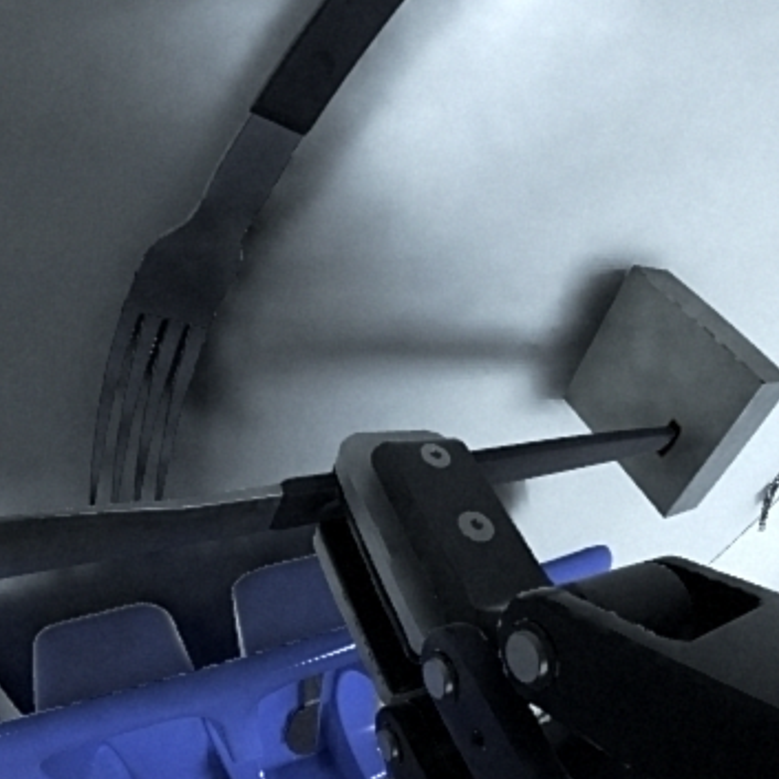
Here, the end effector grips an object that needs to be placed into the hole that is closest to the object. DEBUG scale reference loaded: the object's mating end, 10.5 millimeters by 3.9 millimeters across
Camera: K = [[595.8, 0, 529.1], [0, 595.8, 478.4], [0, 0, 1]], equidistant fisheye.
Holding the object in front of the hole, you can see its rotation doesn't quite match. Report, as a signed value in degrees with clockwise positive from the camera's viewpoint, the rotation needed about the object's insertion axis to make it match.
-14 degrees
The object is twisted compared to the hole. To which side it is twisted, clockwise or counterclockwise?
Clockwise
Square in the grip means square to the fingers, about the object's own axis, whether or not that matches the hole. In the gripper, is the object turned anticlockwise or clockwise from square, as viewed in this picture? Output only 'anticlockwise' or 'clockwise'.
clockwise
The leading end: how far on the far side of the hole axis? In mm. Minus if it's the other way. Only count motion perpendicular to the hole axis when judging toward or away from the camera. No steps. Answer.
+0.6
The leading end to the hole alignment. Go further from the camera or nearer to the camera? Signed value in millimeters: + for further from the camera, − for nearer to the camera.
-0.6
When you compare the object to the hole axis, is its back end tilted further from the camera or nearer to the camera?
nearer
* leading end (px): [664, 439]
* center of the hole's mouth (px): [667, 439]
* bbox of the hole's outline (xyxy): [653, 420, 681, 456]
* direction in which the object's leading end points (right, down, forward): [0.71, -0.14, 0.69]
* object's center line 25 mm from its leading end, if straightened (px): [605, 450]
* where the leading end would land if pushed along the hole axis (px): [666, 439]
